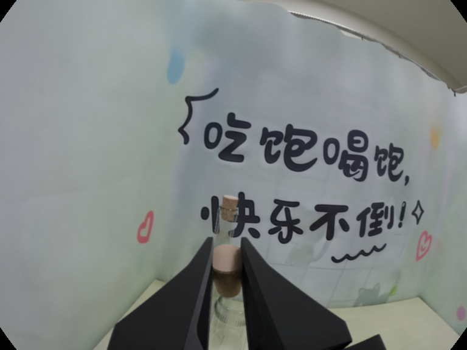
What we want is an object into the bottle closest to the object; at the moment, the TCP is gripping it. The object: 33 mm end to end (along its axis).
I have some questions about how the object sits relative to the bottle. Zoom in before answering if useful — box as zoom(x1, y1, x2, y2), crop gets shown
zoom(170, 220, 290, 340)
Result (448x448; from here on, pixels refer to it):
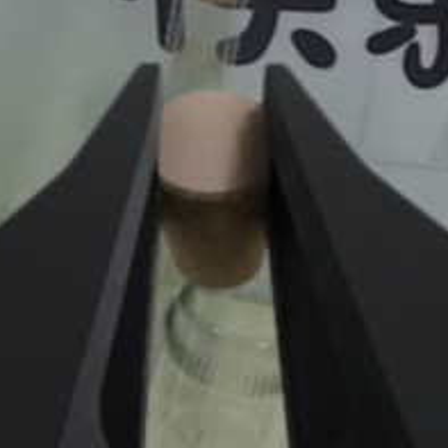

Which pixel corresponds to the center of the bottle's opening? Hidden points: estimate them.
(256, 293)

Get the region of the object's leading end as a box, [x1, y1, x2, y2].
[172, 218, 265, 292]

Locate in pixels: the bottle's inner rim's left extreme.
(197, 280)

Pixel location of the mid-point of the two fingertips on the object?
(212, 92)

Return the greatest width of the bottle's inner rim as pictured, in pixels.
121 px

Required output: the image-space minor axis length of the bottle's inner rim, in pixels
73 px

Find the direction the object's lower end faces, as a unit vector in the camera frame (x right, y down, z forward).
[0.01, 0.91, 0.41]

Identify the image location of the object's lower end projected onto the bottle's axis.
(263, 268)

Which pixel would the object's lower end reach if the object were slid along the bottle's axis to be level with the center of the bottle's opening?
(213, 279)

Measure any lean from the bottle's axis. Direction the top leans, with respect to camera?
Toward the camera.

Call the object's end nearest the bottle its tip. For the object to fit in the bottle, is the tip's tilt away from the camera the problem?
Yes

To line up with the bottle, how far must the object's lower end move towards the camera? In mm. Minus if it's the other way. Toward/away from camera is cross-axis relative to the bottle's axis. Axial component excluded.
1.5

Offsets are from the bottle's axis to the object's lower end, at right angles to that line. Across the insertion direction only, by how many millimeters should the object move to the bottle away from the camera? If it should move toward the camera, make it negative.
-1.5 mm
